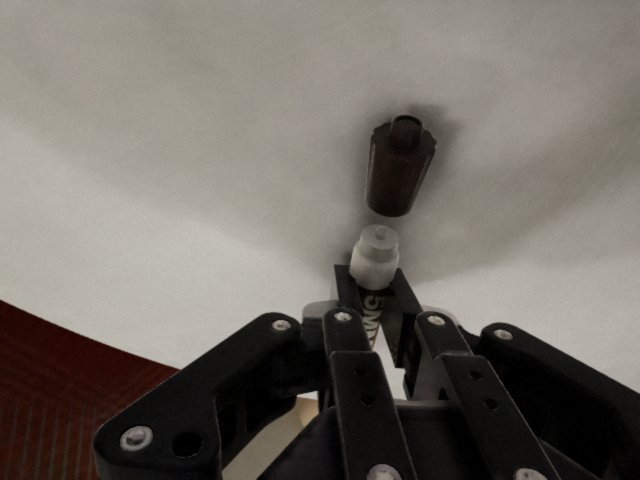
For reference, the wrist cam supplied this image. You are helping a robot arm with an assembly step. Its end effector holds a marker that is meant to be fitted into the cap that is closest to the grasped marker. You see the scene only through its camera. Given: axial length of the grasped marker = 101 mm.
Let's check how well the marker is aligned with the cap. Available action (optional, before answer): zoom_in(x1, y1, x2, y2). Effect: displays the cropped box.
zoom_in(260, 160, 460, 360)
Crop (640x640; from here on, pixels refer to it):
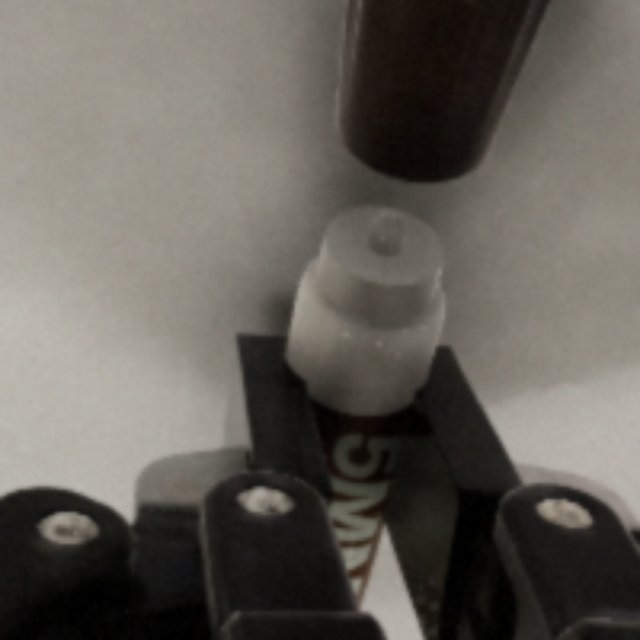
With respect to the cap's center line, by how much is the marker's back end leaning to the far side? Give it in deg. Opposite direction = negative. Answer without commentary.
-7
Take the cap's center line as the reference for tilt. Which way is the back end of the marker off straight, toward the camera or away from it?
Toward the camera, by 7°.
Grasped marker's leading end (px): (391, 217)
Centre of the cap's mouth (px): (412, 130)
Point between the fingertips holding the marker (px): (335, 410)
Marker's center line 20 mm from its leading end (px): (359, 348)
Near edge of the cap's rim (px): (400, 177)
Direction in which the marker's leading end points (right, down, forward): [0.09, -0.75, -0.65]
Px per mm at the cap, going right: 10.0
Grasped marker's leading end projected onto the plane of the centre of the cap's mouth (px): (412, 129)
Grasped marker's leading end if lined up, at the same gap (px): (391, 217)
